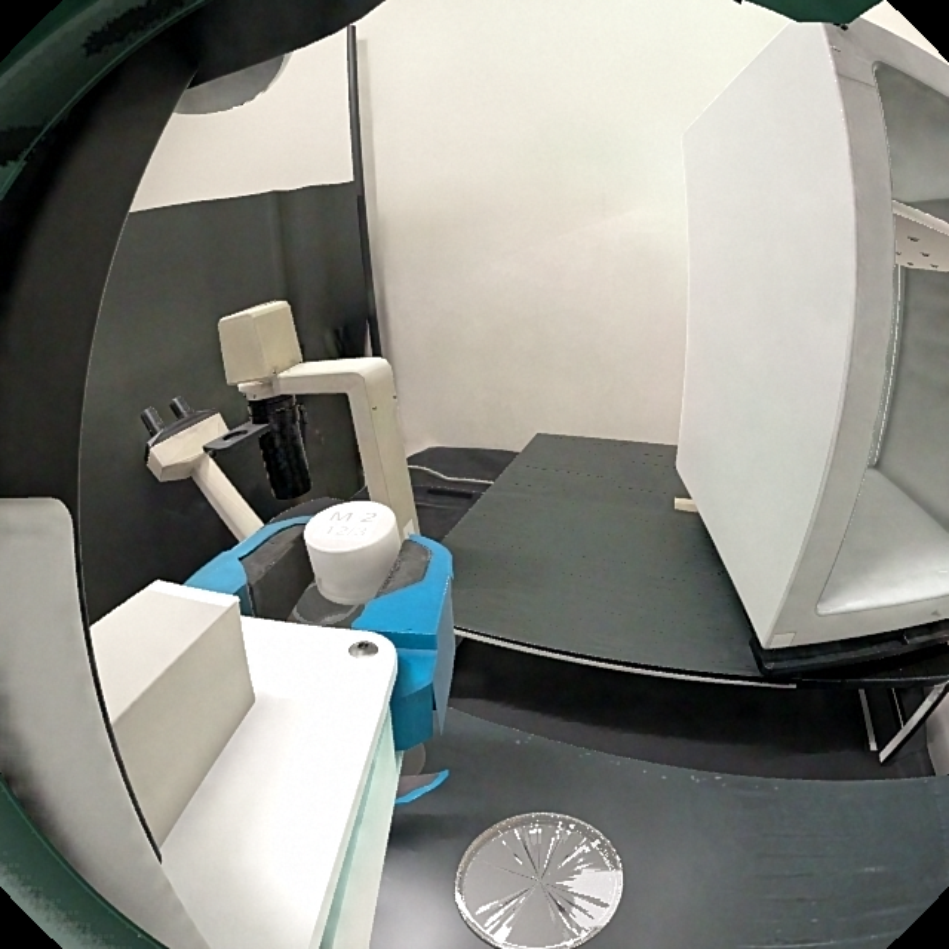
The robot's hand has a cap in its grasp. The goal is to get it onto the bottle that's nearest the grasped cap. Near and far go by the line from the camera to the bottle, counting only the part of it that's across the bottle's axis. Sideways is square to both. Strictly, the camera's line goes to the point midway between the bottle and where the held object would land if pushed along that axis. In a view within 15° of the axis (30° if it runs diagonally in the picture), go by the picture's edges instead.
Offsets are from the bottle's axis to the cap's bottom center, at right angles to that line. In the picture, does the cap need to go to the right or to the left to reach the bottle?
It needs to go to the left.

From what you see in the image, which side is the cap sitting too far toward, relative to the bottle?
The right

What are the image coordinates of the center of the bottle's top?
(326, 600)

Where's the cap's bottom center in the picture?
(361, 574)

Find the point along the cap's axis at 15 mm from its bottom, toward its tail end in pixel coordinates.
(354, 546)

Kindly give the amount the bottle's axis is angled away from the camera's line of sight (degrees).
52 degrees

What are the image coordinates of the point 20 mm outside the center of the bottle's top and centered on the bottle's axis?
(315, 567)

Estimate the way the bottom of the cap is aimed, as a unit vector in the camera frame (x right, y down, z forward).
[0.05, 0.90, 0.43]

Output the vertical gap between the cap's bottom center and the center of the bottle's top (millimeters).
15.6 mm

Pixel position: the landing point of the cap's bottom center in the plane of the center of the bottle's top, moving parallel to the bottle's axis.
(368, 600)
